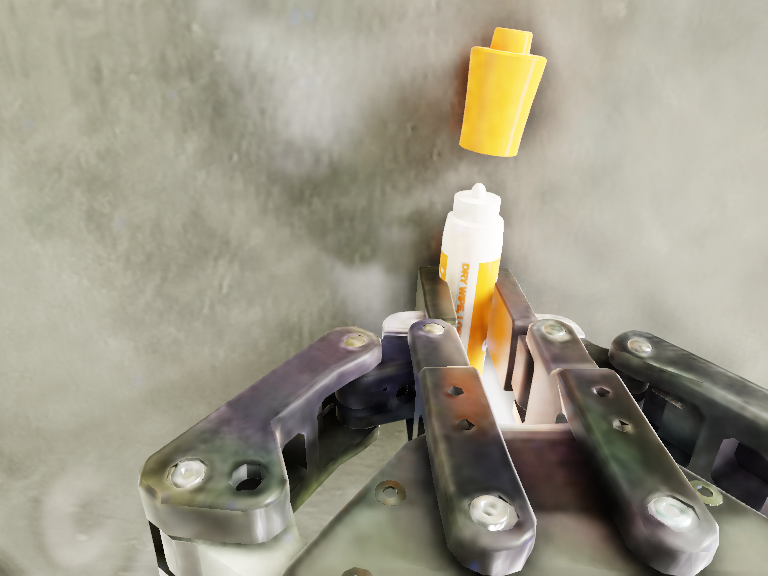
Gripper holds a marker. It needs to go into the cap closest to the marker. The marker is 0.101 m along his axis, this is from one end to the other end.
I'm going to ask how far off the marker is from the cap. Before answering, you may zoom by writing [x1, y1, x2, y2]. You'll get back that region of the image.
[360, 110, 590, 340]
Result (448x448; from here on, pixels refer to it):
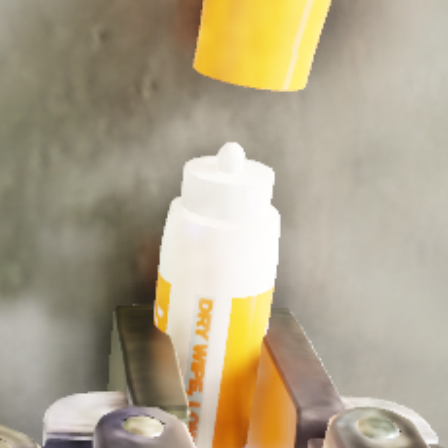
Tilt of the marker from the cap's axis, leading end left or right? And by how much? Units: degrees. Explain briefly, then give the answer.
Leading end at (232, 143)
30 mm back along its center line: (208, 333)
If it were straight, that would be at (190, 333)
The difference has a component of 17.3 px right
At about 6.58 px/mm, that's 17.3 / 6.58 = 2.6 mm
Its tail end leans asin(2.6 / 30) = 5° that way, so its leading end points left
Answer: 5° left
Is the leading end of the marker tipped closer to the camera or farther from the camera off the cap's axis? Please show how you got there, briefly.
Leading end at (232, 143)
30 mm back along its center line: (208, 333)
If it were straight, that would be at (190, 333)
The difference has a component of 2.9 px farther from the camera
At about 2.69 px/mm, that's 2.9 / 2.69 = 1.1 mm
Its tail end leans asin(1.1 / 30) = 2° that way, so its leading end points closer to the camera
Answer: closer
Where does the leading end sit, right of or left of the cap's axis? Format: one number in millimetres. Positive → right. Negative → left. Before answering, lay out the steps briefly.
Leading end at (232, 143), cap at (249, 75)
Gap along the axis ≈ 9.4 mm
Pushed straight in, it lands at (247, 75)
Its miss has a component of 1.4 px left
Scale that way ≈ 7.4 px/mm
Offset = 1.4 / 7.4 = 0.2 mm
Answer: -0.2
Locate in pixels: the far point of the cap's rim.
(251, 66)
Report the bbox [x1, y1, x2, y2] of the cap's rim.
[198, 62, 299, 89]
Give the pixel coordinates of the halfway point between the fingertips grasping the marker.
(194, 359)
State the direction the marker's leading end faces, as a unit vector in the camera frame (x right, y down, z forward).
[0.04, -0.88, -0.47]
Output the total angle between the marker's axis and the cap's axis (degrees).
5
